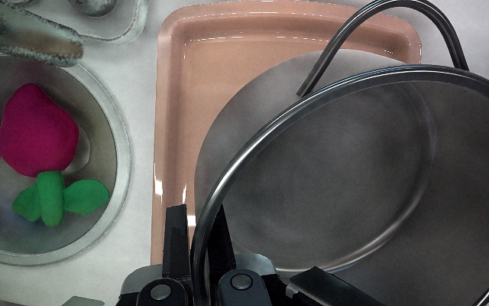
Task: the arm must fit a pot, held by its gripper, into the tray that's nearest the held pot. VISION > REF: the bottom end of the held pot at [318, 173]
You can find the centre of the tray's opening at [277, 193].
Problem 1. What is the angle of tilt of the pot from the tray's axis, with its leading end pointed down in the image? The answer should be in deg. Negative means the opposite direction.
-17
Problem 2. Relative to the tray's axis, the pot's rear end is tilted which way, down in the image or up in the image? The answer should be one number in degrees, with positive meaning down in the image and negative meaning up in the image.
17
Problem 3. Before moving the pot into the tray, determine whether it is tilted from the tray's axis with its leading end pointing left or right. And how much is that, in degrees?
13° left
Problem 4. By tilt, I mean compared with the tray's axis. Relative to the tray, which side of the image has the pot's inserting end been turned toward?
Left
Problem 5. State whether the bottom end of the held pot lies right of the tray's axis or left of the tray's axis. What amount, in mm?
16.5 mm right
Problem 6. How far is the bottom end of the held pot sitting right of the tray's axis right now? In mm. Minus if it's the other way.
16.5
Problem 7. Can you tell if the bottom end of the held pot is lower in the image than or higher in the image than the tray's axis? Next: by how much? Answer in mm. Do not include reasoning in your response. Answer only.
22.6 mm higher
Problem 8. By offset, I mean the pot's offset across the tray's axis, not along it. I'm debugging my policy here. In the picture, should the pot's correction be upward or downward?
Downward
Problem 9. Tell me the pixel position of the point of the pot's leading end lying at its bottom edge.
[303, 267]
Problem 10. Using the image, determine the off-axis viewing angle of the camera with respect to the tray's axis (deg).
14
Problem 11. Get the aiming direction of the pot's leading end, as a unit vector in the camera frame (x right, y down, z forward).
[-0.19, -0.42, 0.89]
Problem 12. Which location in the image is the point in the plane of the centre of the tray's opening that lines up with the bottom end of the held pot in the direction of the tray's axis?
[305, 156]
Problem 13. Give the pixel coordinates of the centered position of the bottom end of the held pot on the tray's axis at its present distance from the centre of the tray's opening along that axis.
[281, 221]
